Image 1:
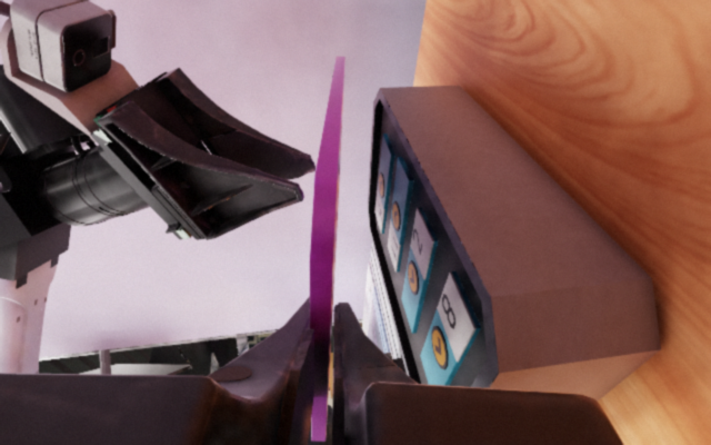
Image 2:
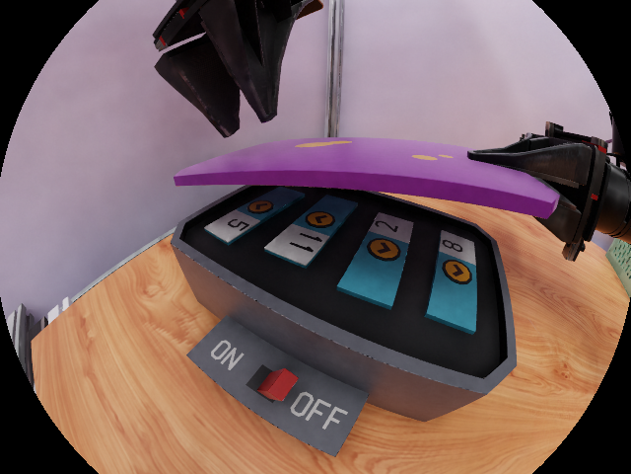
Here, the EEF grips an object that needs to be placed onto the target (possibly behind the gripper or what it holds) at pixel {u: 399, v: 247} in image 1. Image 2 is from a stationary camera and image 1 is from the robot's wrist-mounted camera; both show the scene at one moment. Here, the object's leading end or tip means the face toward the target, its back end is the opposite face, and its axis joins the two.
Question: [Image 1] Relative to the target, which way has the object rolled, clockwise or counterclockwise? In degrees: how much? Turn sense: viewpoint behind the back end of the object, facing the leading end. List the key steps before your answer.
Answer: Across its leading end, its midline runs from [333, 289] to [343, 90]
Matched to the target, that would run from [334, 281] to [342, 95]
So it's rolled about 7° counterclockwise
So: Counterclockwise, 7°

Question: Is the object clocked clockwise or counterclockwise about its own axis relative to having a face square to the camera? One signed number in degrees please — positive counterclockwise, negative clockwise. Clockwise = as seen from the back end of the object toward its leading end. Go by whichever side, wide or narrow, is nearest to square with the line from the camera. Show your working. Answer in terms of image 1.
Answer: Across its leading end, its midline runs from [333, 289] to [343, 90]
Square to the camera, that would run from [332, 322] to [343, 93]
So it's rolled about 33° clockwise
So: -33

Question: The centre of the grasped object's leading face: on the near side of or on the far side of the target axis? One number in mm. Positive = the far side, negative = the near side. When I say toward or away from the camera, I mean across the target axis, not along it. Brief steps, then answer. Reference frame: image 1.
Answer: Image 1: leading end at [337, 209], target at [399, 247]
Image 2: leading end at [354, 155], target at [349, 230]
Let g be the gap along the axis, d the offset away from image 1's camera, and s the offset downward in image 1
s ≈ -25.5 mm
In image 1 it looks 32.4 mm out along the axis: 0.97 g + 0.24 d + 0.02 s = 32.4
In image 2 it looks -2.7 mm across the axis (right is positive): -0.9 d + 0.44 s = -2.7
Solving: g = 36.3 mm, d = -9.5 mm
So: -9.5

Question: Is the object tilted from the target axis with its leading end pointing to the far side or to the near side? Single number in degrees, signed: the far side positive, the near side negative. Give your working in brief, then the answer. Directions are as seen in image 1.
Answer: If it were straight, the object would be seen about 86° from end-on
It's seen about 90° from end-on
Its back end leans 90 - 86 = 4° to the far side, so its leading end points to the near side
So: -4
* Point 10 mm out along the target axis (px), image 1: [383, 249]
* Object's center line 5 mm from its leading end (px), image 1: [328, 208]
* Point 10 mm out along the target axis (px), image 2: [351, 215]
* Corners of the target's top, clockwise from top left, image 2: [158, 234], [279, 168], [493, 230], [516, 401]
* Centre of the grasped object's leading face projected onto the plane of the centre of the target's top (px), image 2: [348, 208]
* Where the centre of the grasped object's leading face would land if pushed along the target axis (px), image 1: [399, 204]

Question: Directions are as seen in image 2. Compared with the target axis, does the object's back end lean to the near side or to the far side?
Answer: Far side

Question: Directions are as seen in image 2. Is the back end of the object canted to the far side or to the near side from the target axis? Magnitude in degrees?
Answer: Far side, 5°

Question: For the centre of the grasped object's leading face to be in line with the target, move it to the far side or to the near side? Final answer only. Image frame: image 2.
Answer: Near side
